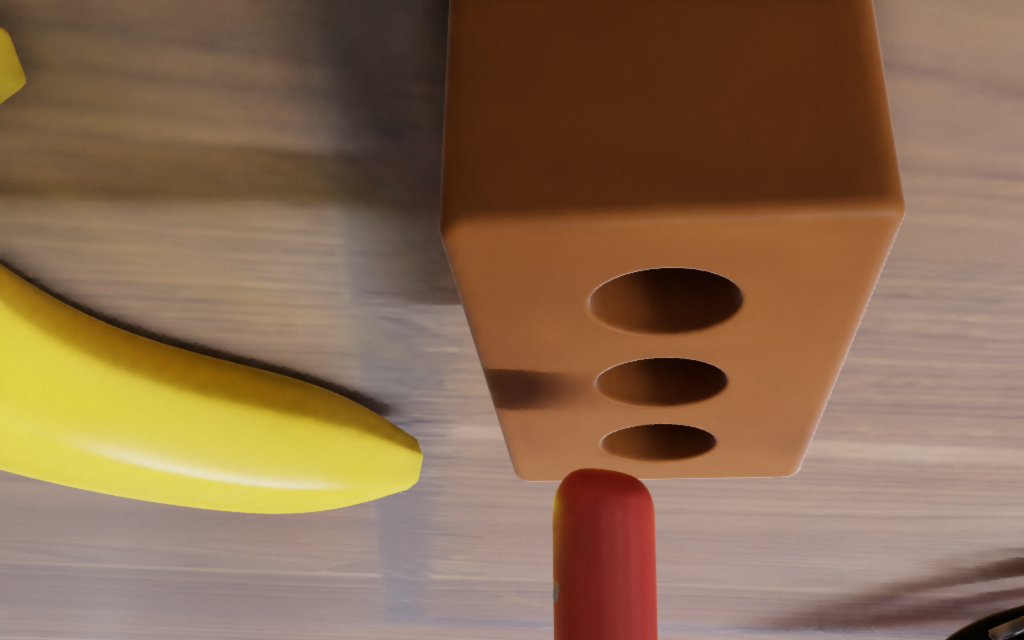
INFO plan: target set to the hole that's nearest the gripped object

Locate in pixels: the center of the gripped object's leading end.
(602, 473)
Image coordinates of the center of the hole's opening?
(660, 383)
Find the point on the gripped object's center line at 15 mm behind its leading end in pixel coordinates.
(596, 572)
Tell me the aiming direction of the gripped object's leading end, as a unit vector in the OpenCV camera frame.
[0.10, -0.89, 0.44]
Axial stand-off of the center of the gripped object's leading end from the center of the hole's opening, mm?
13.8 mm
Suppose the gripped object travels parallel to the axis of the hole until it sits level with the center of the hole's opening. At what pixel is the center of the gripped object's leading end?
(600, 388)
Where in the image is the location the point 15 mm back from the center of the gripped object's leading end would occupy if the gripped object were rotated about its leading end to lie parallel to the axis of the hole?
(605, 573)
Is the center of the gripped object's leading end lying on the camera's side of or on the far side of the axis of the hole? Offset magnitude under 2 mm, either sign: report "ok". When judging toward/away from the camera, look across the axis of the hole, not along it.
ok
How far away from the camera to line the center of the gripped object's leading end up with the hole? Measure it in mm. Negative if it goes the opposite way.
-1.1
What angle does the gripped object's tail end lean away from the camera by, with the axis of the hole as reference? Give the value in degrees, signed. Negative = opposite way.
-1
